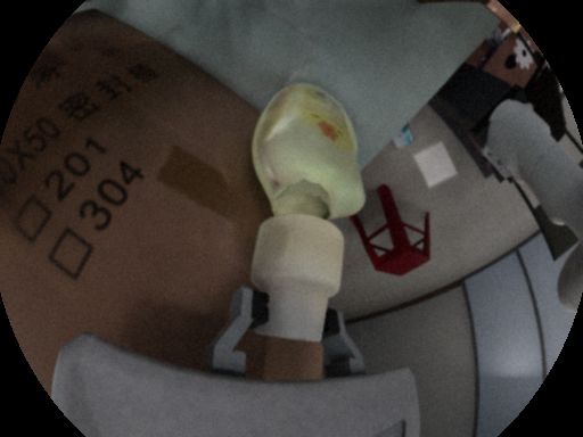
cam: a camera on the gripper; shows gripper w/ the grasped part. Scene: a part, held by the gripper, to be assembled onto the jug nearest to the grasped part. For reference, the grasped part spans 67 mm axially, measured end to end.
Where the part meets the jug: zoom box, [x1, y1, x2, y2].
[200, 110, 500, 410]
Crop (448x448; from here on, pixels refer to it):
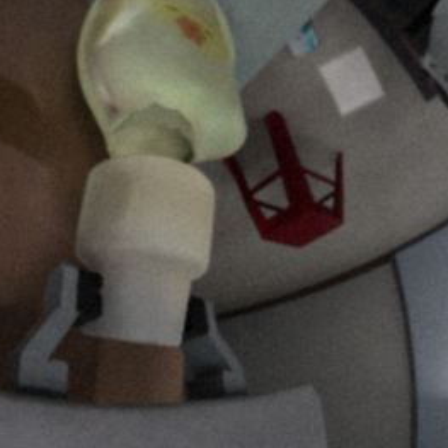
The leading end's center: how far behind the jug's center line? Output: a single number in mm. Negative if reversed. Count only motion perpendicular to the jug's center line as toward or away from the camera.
-18.8
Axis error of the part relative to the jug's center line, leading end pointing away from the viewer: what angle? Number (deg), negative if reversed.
-6
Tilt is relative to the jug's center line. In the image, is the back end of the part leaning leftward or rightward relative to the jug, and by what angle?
Leftward, 3°
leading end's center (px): (150, 189)
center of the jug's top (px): (152, 153)
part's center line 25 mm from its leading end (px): (143, 240)
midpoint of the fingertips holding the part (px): (135, 287)
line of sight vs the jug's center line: 49°
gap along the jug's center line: 37.7 mm
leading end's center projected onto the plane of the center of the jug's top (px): (155, 130)
